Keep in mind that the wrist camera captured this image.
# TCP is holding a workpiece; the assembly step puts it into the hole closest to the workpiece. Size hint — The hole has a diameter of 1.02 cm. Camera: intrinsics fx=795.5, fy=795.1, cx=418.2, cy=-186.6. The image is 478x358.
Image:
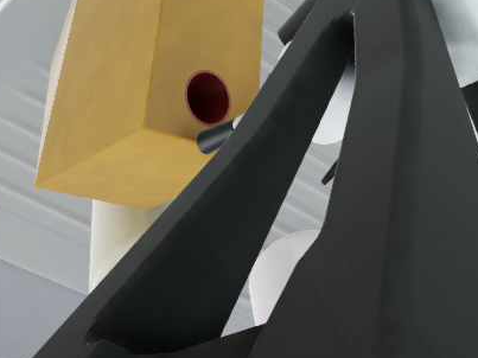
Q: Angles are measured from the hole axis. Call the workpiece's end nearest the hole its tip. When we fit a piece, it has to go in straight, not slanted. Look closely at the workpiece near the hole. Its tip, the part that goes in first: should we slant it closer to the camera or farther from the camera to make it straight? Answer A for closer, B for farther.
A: A

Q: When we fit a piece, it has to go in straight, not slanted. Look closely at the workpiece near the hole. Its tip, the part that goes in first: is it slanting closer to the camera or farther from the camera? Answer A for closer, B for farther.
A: B

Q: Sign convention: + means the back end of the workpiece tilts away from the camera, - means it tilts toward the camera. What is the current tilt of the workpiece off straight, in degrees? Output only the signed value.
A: -2

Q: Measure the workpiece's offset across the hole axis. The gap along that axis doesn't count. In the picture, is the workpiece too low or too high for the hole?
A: It's too low in the picture.

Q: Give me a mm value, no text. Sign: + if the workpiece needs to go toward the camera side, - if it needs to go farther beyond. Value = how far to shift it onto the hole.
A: -6.3
